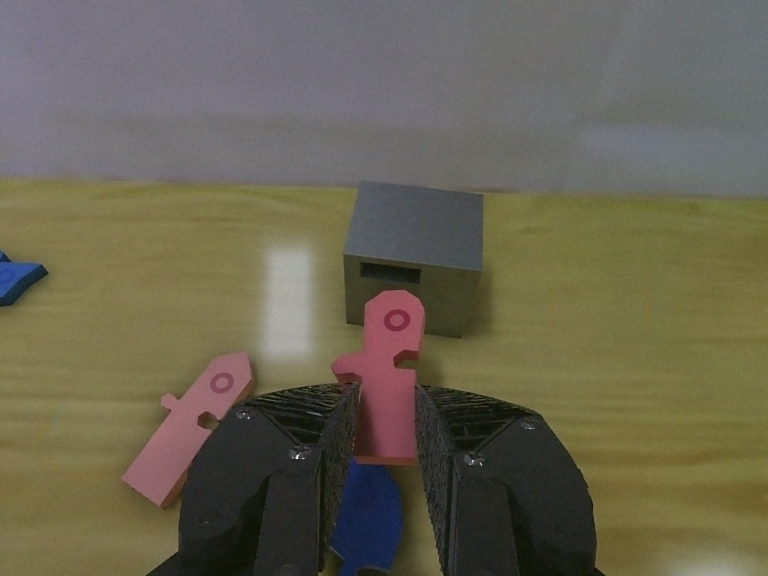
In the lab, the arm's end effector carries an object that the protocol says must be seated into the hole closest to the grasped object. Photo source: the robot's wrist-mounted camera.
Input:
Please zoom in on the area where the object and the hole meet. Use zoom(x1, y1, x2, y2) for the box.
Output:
zoom(310, 170, 630, 490)
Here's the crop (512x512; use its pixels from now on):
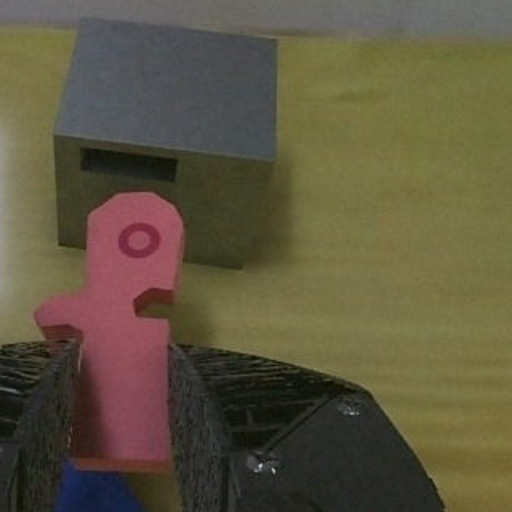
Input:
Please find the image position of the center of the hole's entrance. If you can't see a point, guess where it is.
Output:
(127, 165)
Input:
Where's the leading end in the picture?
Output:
(137, 200)
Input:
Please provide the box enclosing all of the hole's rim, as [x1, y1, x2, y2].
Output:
[79, 146, 178, 182]
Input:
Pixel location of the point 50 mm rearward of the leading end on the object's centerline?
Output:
(123, 391)
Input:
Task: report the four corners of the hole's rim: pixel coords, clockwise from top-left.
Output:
(79, 146), (178, 159), (174, 182), (80, 170)
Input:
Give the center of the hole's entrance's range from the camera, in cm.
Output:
20.5 cm
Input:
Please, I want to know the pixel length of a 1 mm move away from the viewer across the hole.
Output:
2.4
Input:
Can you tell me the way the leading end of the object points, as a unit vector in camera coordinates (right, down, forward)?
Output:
[0.07, -0.79, 0.60]
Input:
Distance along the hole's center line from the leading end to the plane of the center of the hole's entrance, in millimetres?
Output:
13 mm
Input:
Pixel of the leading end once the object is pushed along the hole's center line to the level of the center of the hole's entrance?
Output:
(143, 159)
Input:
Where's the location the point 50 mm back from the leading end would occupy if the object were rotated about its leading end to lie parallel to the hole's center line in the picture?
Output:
(110, 388)
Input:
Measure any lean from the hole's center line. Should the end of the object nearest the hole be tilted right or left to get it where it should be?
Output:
right
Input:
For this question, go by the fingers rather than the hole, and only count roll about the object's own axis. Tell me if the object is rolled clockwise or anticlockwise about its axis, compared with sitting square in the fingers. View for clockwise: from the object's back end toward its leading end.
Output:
Anticlockwise
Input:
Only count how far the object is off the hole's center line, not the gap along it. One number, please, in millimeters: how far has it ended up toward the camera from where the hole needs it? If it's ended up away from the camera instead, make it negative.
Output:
+3 mm
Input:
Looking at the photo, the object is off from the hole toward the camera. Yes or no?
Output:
Yes
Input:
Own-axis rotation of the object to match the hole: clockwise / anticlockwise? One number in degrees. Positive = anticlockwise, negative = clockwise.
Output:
-9.1
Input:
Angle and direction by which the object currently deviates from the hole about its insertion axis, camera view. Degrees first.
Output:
9.1° counterclockwise
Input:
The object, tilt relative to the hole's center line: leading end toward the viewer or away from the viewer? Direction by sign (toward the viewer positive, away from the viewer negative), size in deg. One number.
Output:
+0.3
